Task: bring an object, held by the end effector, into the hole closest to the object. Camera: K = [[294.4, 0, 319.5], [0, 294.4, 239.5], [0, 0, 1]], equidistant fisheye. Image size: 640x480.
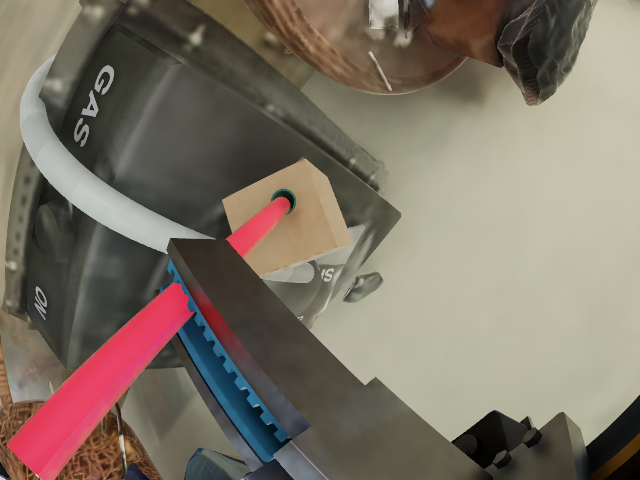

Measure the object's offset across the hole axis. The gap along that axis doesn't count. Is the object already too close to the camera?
Yes

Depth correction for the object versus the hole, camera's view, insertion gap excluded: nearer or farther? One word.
farther

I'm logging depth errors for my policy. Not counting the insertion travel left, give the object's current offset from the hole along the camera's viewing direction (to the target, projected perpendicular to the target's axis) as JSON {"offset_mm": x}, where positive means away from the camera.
{"offset_mm": -1}

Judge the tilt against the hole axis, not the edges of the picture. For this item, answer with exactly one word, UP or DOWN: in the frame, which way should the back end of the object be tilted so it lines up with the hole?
UP

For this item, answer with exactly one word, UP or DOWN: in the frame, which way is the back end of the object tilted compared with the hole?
DOWN

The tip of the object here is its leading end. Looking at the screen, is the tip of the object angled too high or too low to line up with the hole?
Too high

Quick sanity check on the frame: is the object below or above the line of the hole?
Below

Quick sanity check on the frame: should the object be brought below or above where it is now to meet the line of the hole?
Above

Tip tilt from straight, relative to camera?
13° away from the camera.

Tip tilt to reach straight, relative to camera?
13° toward the camera.

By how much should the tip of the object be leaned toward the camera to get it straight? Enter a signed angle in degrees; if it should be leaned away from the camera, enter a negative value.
13°
